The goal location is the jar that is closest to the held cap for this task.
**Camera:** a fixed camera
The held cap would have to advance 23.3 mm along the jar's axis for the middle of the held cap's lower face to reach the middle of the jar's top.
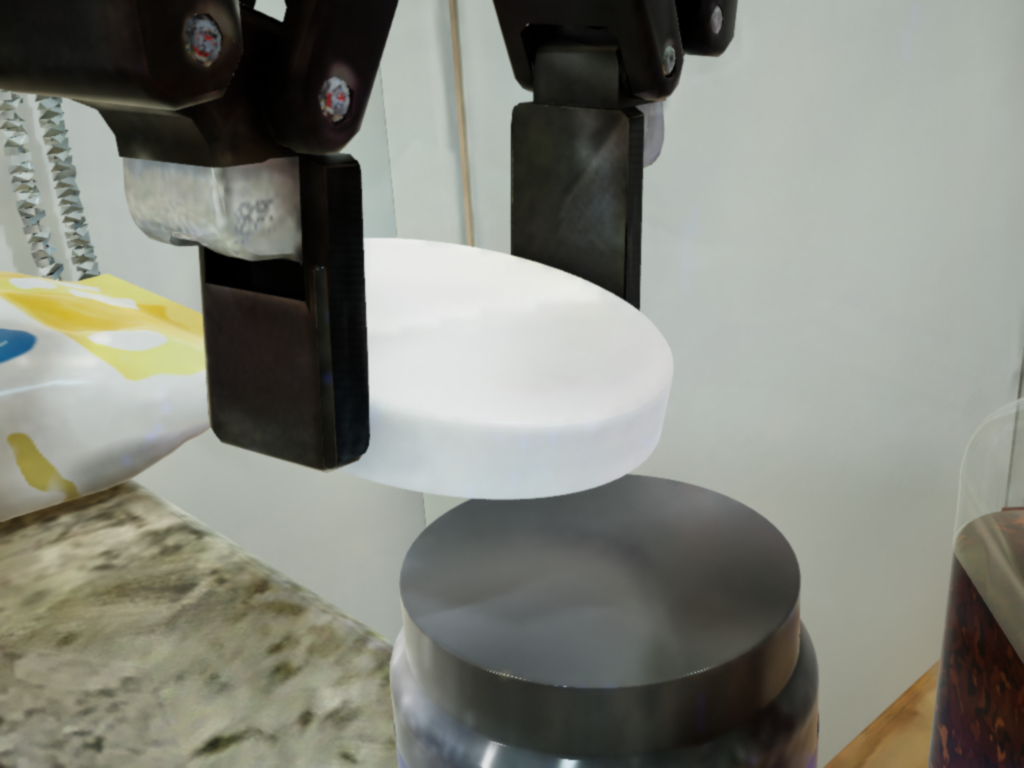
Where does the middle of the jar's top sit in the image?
[596, 562]
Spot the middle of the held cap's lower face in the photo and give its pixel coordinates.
[446, 384]
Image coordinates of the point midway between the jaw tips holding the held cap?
[453, 413]
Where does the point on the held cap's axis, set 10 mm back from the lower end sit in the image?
[455, 323]
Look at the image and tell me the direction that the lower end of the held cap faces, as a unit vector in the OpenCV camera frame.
[-0.17, 0.89, 0.42]
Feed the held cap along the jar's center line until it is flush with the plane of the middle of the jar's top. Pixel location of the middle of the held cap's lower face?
[457, 519]
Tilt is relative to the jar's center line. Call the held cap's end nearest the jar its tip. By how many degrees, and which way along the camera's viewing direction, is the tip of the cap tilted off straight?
2° away from the camera
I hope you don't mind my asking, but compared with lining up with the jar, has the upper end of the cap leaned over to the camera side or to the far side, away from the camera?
Camera side
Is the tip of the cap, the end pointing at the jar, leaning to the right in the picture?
No
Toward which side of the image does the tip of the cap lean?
Left
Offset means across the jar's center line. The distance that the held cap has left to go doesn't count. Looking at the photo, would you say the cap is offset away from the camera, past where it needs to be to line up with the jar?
Yes
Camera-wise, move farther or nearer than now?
Nearer
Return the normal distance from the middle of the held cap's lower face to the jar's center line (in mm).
26 mm
